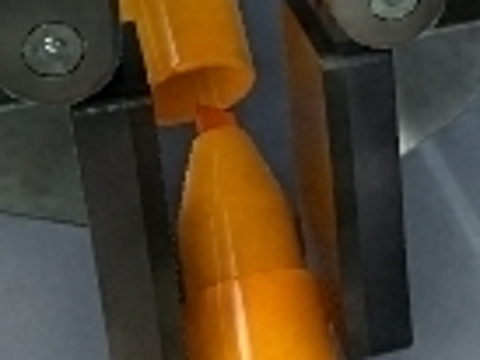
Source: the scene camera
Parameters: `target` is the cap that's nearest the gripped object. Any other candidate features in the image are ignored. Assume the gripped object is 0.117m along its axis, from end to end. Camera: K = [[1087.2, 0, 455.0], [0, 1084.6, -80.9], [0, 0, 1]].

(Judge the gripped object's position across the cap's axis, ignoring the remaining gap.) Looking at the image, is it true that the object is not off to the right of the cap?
No
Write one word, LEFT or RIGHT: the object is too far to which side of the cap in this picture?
RIGHT
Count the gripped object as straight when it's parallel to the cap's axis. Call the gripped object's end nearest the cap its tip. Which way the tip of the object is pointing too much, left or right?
It points too much to the right.
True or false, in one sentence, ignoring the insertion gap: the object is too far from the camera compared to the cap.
True, it is too far from the camera.
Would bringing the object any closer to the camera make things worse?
No
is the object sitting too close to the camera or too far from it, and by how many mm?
too far from the camera, 3 mm
